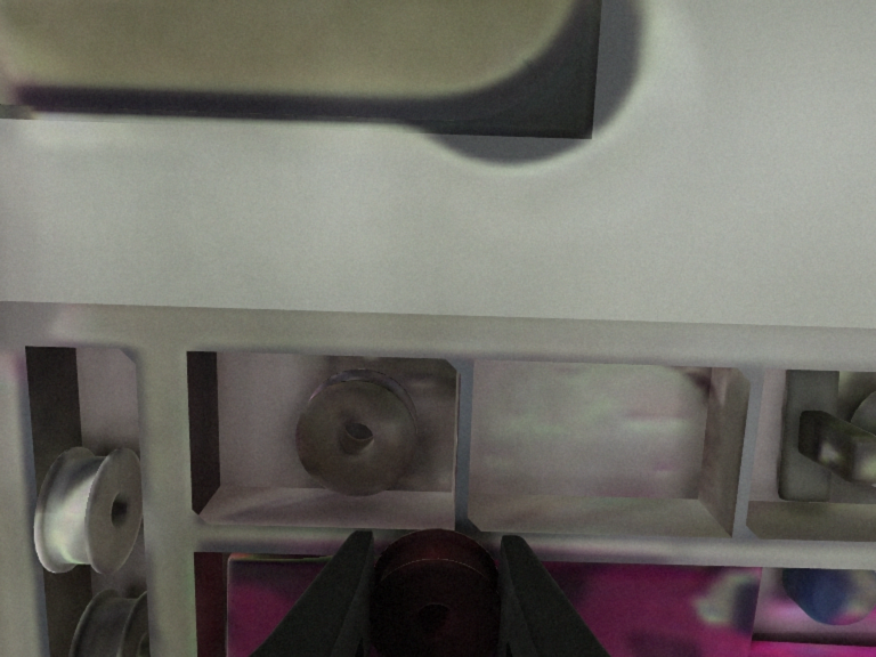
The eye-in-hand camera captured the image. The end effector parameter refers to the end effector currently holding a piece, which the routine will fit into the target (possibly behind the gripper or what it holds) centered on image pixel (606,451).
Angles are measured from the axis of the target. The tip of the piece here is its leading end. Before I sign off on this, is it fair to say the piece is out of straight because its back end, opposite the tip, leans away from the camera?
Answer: Yes

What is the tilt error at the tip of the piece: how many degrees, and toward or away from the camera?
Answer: 6° toward the camera

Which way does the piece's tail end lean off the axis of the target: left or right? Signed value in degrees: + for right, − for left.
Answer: -2

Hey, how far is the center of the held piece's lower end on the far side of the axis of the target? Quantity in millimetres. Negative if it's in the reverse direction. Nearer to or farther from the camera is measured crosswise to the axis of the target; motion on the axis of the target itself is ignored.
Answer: +12.5

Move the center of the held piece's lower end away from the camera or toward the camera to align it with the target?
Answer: Toward

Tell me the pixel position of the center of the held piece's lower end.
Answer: (435, 584)

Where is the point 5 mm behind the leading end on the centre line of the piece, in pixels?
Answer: (435, 605)

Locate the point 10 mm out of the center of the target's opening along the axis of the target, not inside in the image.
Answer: (623, 476)

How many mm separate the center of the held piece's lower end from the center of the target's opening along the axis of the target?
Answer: 4.4 mm

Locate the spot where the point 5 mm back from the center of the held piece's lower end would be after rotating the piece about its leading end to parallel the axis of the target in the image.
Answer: (435, 602)

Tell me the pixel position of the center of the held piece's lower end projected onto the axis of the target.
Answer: (613, 461)

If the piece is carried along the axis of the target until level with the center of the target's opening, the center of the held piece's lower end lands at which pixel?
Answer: (435, 569)
